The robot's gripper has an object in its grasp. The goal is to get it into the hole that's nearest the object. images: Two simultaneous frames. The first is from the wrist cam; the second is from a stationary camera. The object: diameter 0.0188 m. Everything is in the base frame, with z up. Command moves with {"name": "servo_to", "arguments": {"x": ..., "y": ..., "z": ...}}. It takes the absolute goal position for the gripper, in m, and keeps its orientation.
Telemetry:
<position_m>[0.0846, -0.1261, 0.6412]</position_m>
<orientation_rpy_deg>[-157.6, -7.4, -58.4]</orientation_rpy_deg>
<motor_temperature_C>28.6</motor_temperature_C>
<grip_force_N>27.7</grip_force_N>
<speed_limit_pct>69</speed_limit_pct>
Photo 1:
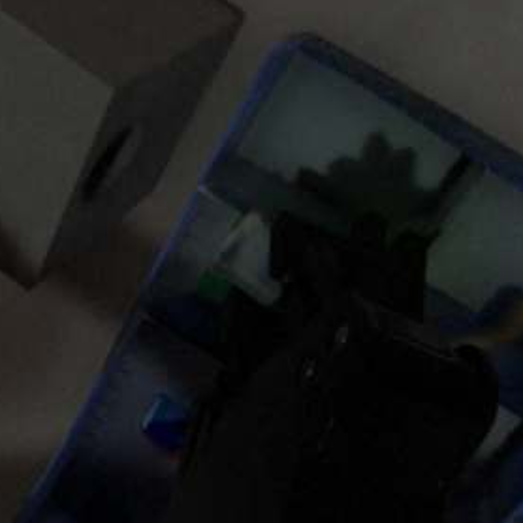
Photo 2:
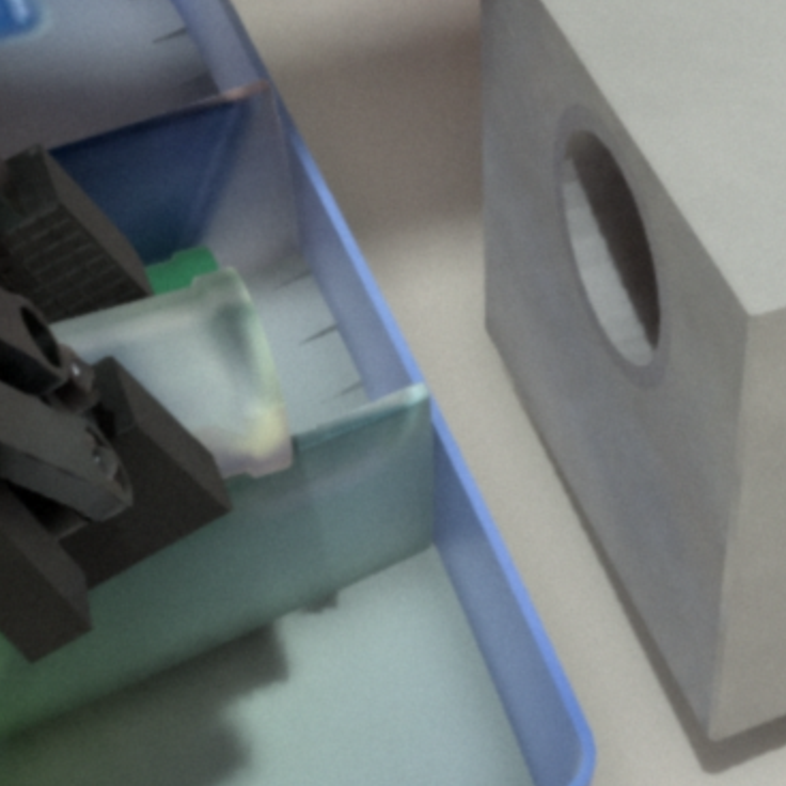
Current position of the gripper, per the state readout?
[0.0846, -0.1261, 0.6412]
